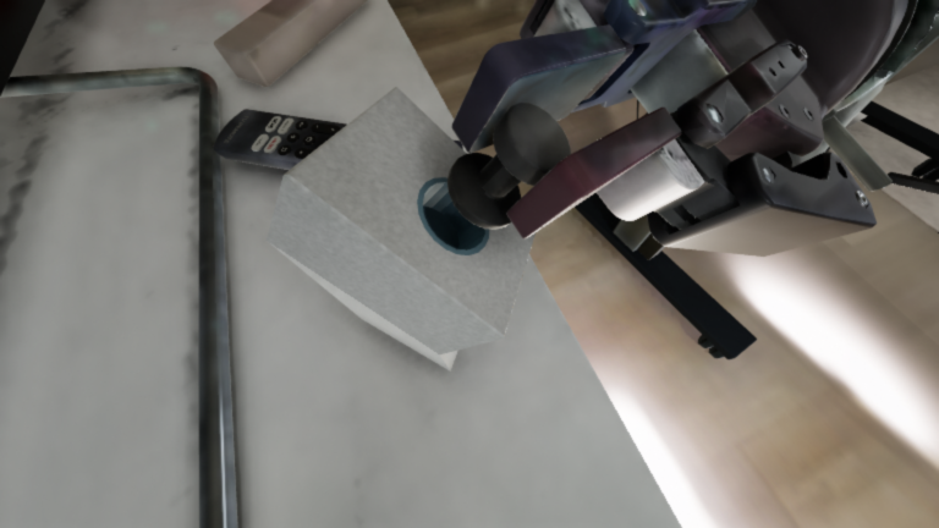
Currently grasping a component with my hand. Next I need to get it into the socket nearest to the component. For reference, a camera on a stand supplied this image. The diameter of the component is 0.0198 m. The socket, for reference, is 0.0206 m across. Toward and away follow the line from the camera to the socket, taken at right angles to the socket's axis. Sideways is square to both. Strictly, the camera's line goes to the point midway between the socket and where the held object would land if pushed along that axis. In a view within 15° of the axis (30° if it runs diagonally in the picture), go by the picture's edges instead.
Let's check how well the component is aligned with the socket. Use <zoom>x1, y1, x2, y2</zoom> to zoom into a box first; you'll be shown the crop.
<zoom>360, 40, 610, 290</zoom>
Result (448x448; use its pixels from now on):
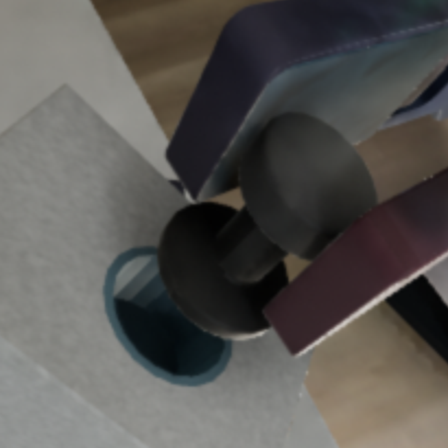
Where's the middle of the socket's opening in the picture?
(172, 314)
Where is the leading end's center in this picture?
(219, 275)
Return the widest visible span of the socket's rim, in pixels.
135
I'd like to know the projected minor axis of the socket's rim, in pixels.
93
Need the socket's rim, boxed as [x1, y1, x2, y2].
[113, 255, 225, 376]
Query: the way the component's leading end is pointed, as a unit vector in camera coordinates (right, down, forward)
[-0.47, 0.31, 0.82]
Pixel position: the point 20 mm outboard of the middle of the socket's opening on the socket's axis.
(259, 242)
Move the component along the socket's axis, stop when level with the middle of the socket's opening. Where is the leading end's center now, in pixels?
(171, 316)
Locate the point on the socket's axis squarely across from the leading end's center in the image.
(221, 274)
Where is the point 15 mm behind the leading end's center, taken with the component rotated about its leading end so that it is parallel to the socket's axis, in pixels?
(297, 210)
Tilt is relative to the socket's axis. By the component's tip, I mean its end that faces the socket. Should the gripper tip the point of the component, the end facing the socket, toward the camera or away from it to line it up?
Toward the camera
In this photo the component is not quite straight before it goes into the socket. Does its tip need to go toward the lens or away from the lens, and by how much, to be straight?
Toward the lens, 8°
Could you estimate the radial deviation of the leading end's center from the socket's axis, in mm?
0.5
